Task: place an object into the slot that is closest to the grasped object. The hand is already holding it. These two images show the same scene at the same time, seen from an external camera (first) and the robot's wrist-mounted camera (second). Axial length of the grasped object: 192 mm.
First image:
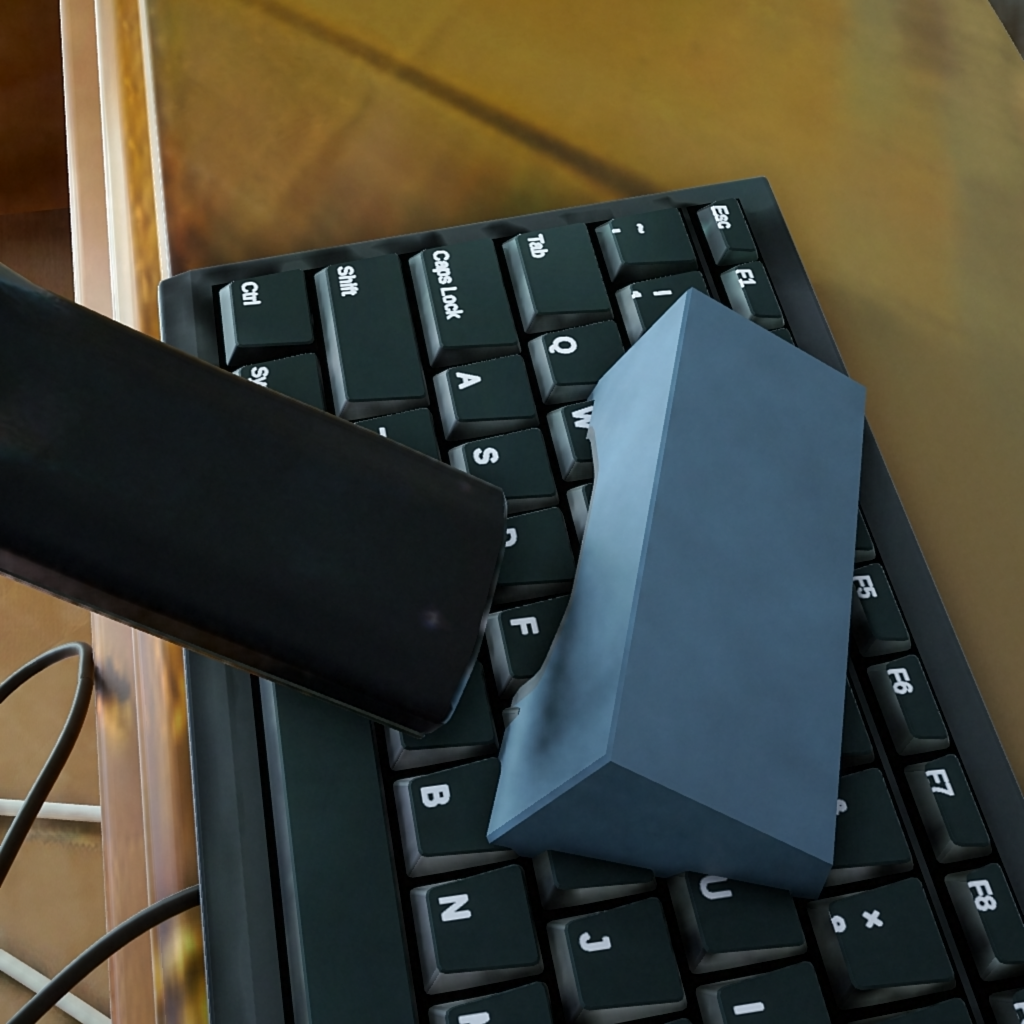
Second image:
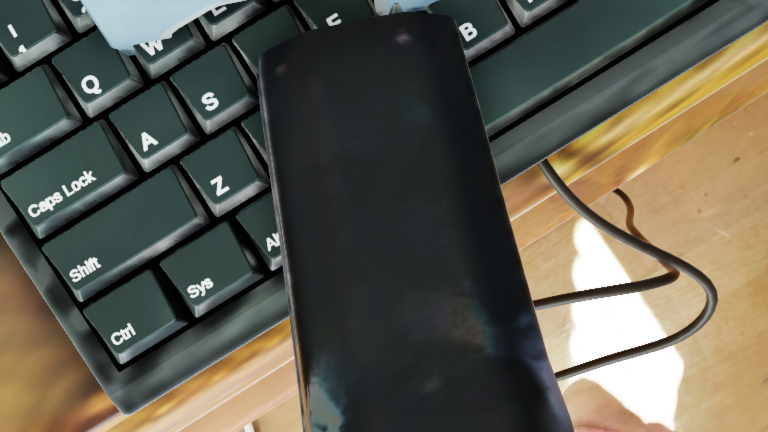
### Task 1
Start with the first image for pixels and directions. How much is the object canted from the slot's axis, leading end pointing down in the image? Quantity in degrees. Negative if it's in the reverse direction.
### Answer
-2

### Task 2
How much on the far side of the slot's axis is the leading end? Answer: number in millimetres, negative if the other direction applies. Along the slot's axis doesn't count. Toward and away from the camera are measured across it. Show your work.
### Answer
The first image: leading end at [484, 602], slot at [558, 547]
The second image: leading end at [351, 33], slot at [267, 23]
Let g be the gap along the axis, d the offset away from the first image's camera, and s the offset downward in the first image
s ≈ 14.0 mm
In the first image it looks 6.8 mm out along the axis: 0.95 g + 0.32 d - 0.01 s = 6.8
In the second image it looks 19.8 mm across the axis (right is positive): -0.46 d + 0.89 s = 19.8
Solving: g = 12.7 mm, d = -16.0 mm
Answer: -16.0

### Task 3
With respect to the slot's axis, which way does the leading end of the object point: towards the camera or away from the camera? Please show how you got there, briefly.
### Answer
If it were straight, the object would be seen about 73° from end-on
It's seen about 75° from end-on
Its tail end leans 75 - 73 = 2° away from the camera, so its leading end points towards the camera
Answer: towards
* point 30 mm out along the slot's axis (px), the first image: [410, 472]
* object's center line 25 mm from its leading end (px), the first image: [347, 541]
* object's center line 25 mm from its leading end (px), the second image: [366, 118]
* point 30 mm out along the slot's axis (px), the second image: [276, 116]
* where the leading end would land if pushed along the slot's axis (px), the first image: [549, 634]

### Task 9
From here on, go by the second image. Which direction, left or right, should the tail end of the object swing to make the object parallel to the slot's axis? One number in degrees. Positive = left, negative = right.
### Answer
+1

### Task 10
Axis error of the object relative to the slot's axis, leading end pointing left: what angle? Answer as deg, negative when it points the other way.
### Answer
+1

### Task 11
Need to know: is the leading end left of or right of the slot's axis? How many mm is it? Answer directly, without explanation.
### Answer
20.3 mm right

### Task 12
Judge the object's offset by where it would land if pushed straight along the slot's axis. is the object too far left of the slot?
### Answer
no
